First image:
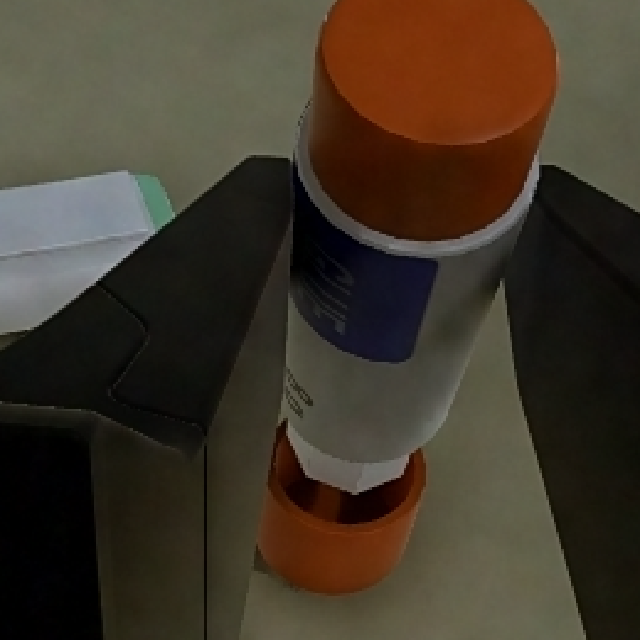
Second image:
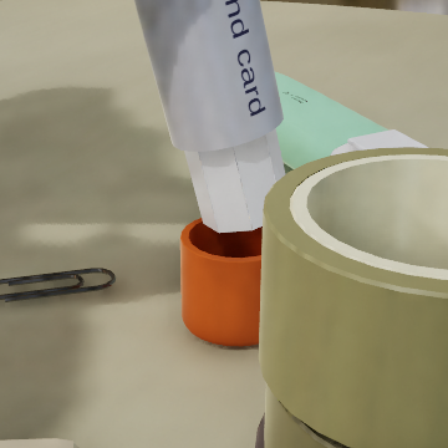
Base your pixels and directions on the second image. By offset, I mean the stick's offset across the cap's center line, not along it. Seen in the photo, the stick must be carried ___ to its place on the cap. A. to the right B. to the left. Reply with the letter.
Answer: B

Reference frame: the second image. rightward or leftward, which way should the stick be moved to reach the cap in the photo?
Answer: leftward

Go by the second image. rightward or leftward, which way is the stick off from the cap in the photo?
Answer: rightward

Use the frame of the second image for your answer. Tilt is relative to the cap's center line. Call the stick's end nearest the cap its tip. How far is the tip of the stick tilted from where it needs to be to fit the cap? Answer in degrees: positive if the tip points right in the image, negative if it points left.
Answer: +13°
